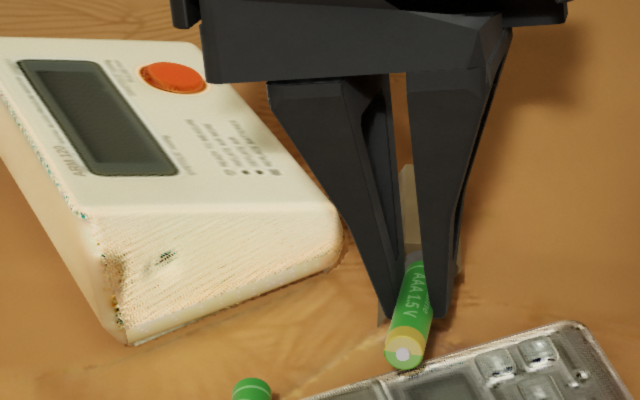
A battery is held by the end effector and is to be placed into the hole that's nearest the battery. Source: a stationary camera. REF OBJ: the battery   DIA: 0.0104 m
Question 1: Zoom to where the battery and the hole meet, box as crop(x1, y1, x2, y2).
crop(330, 200, 530, 400)
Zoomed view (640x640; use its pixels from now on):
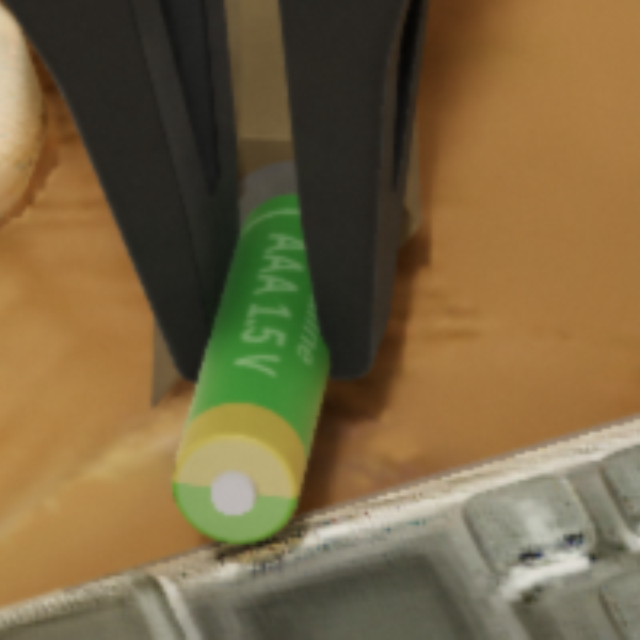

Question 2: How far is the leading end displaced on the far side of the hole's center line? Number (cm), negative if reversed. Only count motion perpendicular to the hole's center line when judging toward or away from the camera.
-0.36

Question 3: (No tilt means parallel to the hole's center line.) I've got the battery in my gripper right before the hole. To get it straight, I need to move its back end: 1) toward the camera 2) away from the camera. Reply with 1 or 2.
2

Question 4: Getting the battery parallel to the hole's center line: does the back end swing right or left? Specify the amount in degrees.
7° right

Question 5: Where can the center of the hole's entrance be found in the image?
[299, 223]

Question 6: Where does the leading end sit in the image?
[298, 244]

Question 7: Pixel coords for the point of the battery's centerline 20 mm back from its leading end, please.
[269, 352]

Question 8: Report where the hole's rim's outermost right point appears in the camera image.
[365, 223]

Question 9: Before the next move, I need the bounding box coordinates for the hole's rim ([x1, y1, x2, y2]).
[233, 171, 364, 275]

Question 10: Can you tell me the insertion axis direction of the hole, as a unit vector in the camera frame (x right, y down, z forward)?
[0.04, -0.57, 0.82]

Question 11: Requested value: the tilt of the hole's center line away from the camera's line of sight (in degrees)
37

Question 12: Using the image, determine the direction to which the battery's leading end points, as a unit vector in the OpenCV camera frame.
[0.17, -0.42, 0.89]

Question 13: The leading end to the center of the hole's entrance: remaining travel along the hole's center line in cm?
0.76 cm

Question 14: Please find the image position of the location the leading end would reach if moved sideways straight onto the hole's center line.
[299, 276]

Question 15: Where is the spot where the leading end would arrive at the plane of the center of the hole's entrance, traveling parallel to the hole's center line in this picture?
[297, 191]
